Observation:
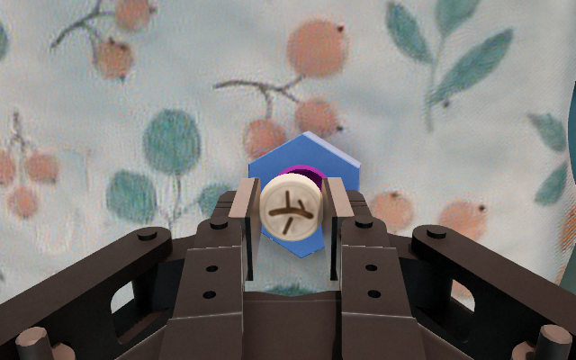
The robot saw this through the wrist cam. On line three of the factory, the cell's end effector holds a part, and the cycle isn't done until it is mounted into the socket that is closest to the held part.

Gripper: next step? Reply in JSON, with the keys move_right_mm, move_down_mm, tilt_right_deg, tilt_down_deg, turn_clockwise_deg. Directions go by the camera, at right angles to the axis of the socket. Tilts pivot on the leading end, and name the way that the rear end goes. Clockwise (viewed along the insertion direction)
{"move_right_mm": -0.7, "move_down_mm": 3.5, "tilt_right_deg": -11, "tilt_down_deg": -5, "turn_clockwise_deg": 0}
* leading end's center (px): [291, 203]
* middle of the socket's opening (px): [301, 197]
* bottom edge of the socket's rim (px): [301, 225]
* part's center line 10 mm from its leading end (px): [291, 211]
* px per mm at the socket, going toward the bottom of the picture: 2.2
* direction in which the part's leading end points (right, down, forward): [0.01, -0.25, 0.97]
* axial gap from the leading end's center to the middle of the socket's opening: 26.8 mm
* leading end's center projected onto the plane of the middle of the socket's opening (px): [303, 190]
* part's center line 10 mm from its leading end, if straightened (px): [285, 209]
